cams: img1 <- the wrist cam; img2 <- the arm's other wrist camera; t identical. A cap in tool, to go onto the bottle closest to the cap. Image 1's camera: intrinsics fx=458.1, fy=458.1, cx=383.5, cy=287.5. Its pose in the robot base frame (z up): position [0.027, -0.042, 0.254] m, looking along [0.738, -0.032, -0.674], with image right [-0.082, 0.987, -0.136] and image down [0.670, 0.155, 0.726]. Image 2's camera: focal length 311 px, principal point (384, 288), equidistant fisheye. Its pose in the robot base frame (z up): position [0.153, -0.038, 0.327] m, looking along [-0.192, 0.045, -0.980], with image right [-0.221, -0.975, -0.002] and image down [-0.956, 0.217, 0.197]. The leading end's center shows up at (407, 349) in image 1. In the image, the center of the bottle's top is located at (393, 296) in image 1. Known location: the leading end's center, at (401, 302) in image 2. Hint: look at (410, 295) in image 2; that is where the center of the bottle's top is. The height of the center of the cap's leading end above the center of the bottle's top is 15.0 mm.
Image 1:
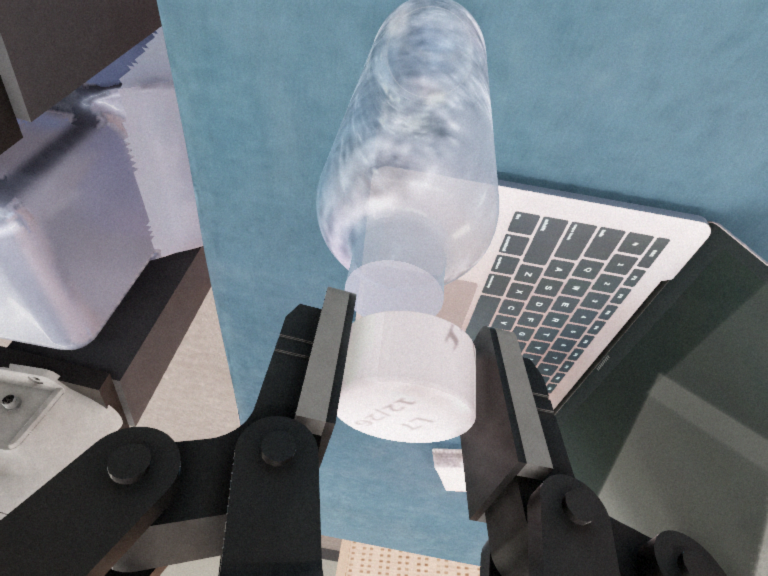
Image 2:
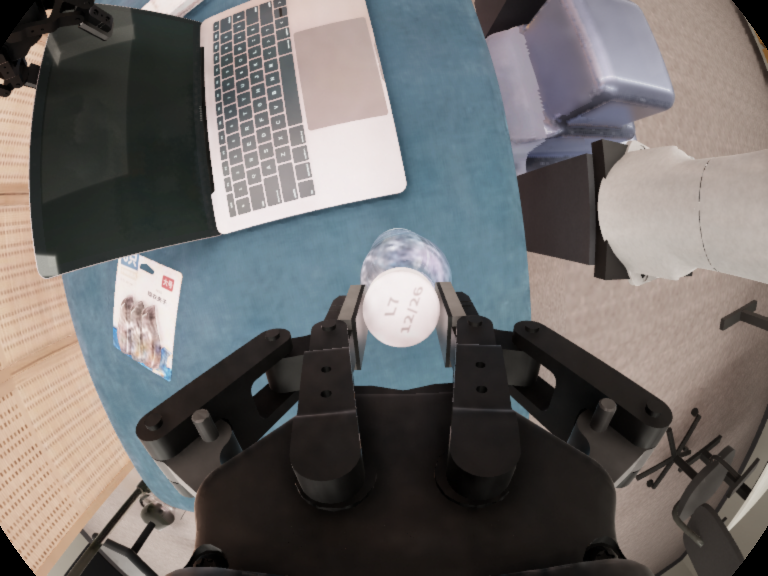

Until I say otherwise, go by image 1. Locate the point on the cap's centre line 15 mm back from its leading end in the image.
(401, 407)
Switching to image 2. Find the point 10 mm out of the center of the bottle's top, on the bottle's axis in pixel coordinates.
(412, 300)
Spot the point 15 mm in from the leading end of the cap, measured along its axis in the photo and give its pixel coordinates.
(401, 308)
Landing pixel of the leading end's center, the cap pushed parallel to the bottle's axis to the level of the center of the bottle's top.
(399, 295)
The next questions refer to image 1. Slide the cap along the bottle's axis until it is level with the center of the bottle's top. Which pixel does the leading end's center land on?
(413, 302)
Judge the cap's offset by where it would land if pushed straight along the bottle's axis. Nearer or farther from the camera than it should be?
farther
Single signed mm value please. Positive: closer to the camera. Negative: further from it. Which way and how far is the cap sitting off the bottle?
-1.5
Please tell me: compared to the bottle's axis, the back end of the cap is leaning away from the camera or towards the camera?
away
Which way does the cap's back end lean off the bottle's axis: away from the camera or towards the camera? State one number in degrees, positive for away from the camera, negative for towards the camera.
4
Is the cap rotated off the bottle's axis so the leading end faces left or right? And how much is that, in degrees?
left, 1°
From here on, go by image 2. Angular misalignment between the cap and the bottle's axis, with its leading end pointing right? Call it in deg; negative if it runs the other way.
2
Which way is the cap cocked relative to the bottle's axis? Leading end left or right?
right
